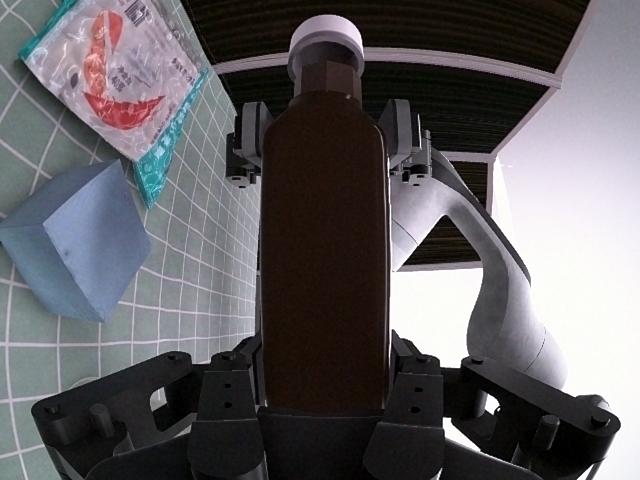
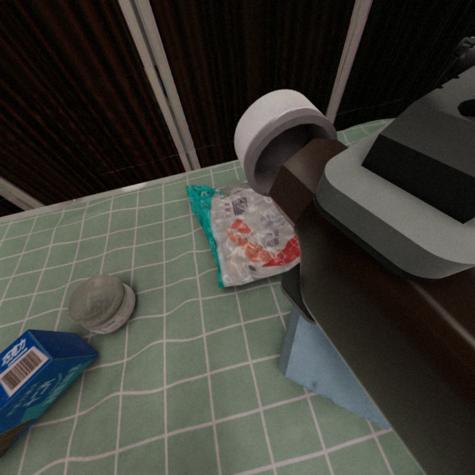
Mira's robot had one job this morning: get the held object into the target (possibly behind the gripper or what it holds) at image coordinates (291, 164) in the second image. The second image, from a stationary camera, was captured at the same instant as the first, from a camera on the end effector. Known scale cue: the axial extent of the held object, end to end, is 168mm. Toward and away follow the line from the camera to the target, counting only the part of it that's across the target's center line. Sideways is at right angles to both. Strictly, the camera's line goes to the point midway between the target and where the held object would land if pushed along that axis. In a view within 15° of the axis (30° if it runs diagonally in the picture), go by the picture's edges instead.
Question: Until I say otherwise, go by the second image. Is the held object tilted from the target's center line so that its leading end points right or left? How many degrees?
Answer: Left, 11 degrees
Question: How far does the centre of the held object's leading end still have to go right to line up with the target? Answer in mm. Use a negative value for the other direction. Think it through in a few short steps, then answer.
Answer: Leading end at (302, 177), target at (291, 164)
Gap along the axis ≈ 8.8 mm
Pushed straight in, it lands at (293, 162)
Its miss has a component of 2.4 px right
Scale that way ≈ 2.75 px/mm
Offset = 2.4 / 2.75 = 0.9 mm
So: -0.9
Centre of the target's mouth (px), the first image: (325, 66)
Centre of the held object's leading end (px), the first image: (327, 79)
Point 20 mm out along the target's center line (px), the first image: (326, 95)
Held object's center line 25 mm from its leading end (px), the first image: (327, 126)
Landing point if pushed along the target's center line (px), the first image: (327, 67)
